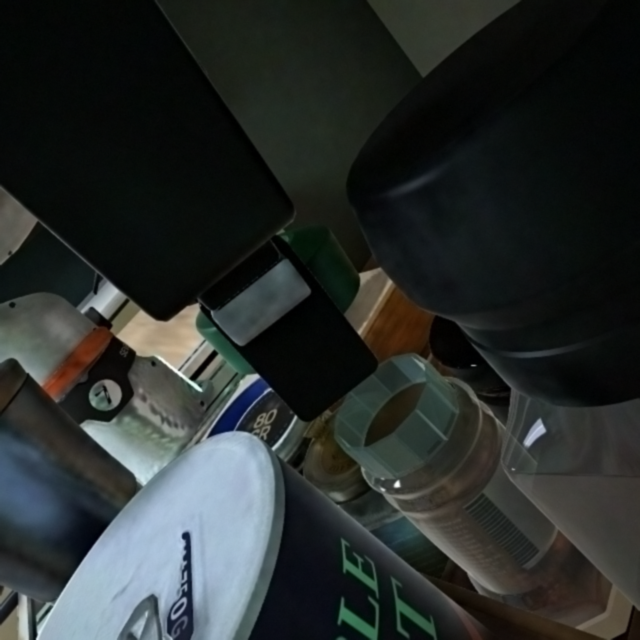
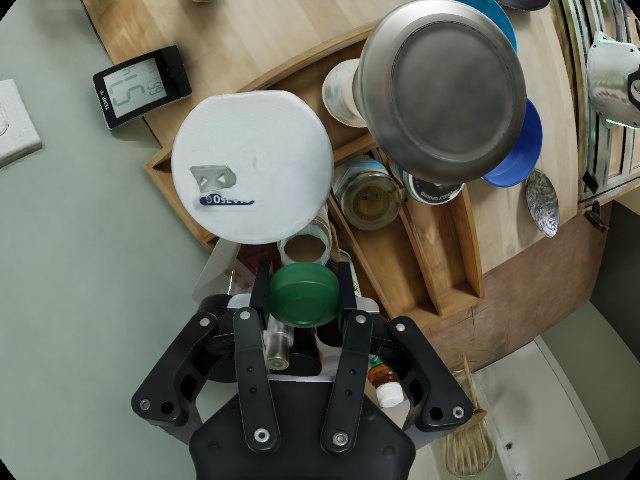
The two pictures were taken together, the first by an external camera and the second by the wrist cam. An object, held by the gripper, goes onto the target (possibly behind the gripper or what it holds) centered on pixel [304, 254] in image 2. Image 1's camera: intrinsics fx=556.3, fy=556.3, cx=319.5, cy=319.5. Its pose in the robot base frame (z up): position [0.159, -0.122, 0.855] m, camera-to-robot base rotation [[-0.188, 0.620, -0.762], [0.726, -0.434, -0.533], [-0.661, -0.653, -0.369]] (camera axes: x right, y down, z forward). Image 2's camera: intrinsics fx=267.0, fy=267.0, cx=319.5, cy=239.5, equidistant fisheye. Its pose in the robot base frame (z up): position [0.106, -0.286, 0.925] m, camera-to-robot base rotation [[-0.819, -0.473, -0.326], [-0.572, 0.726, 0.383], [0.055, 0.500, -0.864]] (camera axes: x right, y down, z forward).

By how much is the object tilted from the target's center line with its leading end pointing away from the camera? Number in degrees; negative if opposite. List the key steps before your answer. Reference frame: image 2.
If it were straight, the object would be seen about 40° from end-on
It's seen about 47° from end-on
Its back end leans 47 - 40 = 7° away from the camera, so its leading end points towards the camera
=> -7
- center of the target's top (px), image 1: (379, 399)
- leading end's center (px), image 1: (295, 319)
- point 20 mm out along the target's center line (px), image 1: (333, 355)
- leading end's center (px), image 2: (304, 287)
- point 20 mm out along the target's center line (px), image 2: (305, 271)
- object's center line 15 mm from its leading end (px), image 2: (304, 307)
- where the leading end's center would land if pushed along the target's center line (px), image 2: (304, 254)
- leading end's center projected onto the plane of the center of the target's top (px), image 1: (379, 401)

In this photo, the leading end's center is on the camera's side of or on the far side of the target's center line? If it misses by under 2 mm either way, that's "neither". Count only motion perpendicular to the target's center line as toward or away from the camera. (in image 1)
neither

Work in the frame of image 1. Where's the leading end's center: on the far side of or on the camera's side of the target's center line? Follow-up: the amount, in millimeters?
camera's side, 0.6 mm
